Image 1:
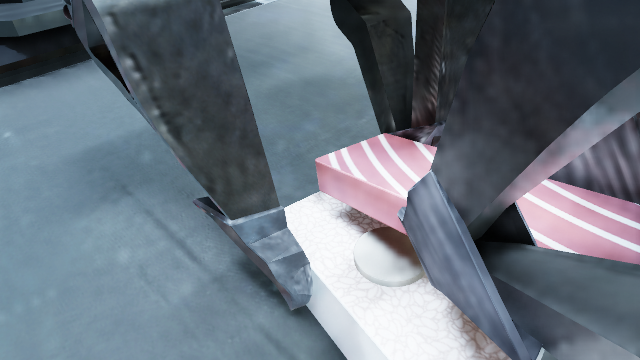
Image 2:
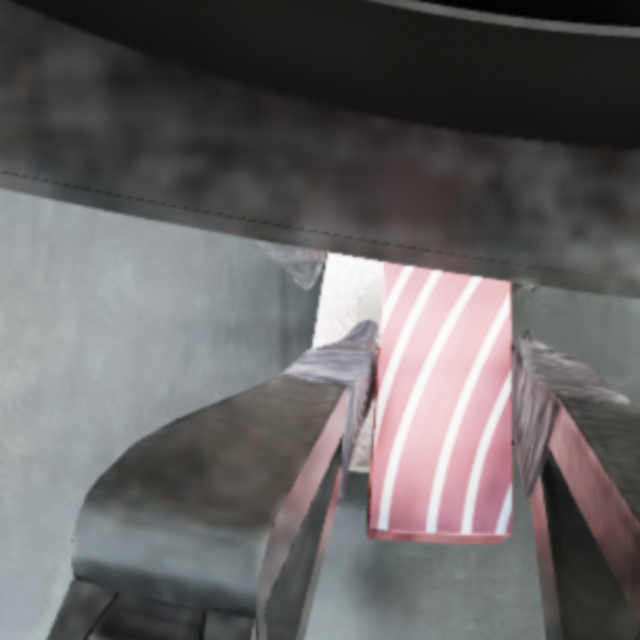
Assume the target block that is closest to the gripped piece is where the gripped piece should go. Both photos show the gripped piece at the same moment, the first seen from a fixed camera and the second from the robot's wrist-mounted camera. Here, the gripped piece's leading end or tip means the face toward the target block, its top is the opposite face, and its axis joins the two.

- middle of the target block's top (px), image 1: x=391, y=251
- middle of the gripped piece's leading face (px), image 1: x=459, y=221
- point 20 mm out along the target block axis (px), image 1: x=394, y=187
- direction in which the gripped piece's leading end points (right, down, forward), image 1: [0.14, 0.90, 0.41]
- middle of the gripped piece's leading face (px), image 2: x=440, y=355
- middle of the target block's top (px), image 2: x=400, y=312
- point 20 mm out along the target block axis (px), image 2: x=401, y=284
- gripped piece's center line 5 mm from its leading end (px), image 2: x=444, y=345
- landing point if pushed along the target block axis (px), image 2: x=437, y=368
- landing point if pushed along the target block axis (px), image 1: x=453, y=263
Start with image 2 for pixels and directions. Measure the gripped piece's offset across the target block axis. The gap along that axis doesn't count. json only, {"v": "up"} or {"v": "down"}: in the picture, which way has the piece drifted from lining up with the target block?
{"v": "down"}
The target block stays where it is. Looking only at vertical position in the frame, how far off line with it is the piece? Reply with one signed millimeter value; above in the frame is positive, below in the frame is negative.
-12.3 mm
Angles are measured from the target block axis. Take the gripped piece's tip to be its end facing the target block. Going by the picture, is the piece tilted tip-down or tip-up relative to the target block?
tip-down
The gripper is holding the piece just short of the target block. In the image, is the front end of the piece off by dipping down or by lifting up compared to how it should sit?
down
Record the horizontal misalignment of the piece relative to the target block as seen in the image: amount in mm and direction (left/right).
8.2 mm right
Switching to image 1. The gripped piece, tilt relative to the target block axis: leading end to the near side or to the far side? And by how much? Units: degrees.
11° to the near side
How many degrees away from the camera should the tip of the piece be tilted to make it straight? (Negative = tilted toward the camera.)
11°
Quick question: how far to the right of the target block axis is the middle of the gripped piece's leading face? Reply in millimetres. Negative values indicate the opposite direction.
+14.8
